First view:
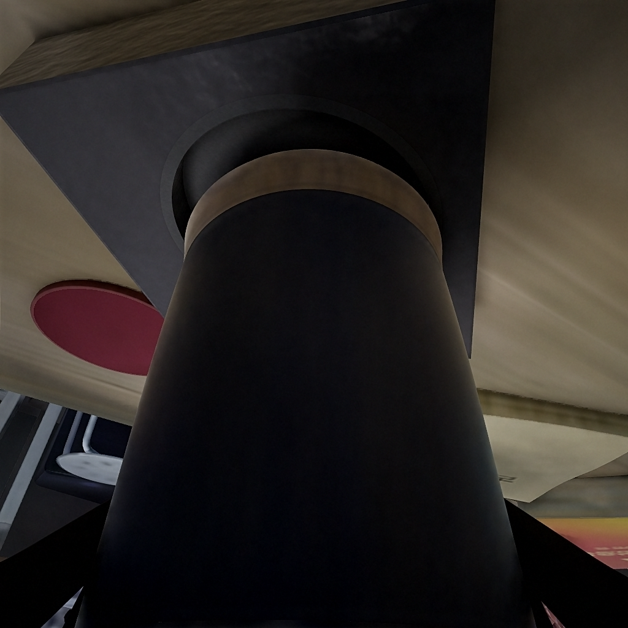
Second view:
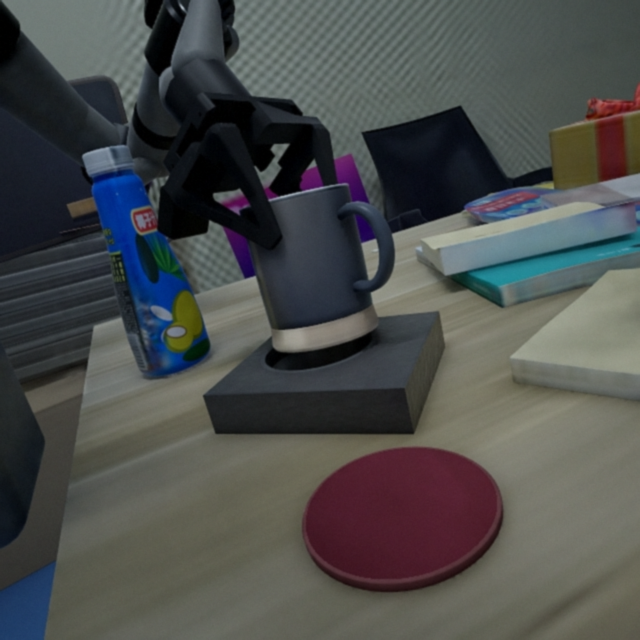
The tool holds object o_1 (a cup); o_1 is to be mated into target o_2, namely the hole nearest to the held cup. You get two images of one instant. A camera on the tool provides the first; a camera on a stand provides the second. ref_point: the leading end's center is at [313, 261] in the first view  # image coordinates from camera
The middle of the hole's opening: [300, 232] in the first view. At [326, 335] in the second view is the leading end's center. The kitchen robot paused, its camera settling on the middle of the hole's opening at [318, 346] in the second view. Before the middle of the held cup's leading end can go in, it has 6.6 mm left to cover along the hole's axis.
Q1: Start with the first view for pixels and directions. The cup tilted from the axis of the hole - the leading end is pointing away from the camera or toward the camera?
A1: Away
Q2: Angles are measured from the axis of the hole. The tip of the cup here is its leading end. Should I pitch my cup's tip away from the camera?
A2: No.
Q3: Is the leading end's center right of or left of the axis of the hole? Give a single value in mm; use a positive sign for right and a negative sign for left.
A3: 5.8
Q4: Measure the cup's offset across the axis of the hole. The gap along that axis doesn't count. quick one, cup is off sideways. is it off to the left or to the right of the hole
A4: to the right
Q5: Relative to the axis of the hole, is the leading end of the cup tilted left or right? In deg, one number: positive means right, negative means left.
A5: -4
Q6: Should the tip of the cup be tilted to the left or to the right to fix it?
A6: The tip should be tilted to the right.
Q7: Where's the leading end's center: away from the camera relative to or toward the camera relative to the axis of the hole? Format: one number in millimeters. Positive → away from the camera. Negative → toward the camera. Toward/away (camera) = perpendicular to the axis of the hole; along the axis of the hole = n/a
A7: 5.6
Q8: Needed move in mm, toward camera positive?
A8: 5.6 mm
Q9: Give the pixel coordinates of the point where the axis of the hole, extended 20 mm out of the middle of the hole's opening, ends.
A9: [292, 278]
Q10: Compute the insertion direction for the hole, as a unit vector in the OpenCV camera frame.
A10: [0.10, -0.80, 0.59]
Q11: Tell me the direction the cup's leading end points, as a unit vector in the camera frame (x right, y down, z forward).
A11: [0.02, -0.76, 0.65]
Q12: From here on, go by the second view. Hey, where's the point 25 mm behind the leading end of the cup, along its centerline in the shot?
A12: [318, 304]
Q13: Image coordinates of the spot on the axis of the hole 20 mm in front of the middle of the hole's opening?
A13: [312, 322]
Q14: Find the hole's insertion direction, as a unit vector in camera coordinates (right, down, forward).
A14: [0.23, 0.93, 0.29]
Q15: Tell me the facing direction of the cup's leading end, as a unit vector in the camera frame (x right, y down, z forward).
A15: [0.24, 0.95, 0.18]
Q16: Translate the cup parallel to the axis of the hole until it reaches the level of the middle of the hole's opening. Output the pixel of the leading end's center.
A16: [328, 343]
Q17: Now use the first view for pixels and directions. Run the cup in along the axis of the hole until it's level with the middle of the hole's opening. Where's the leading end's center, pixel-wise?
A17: [315, 246]
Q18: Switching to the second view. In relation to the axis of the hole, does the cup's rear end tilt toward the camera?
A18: No
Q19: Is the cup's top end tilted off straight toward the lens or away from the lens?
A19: Away from the lens, 6 degrees.
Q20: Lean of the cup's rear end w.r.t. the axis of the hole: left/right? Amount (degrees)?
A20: 0°
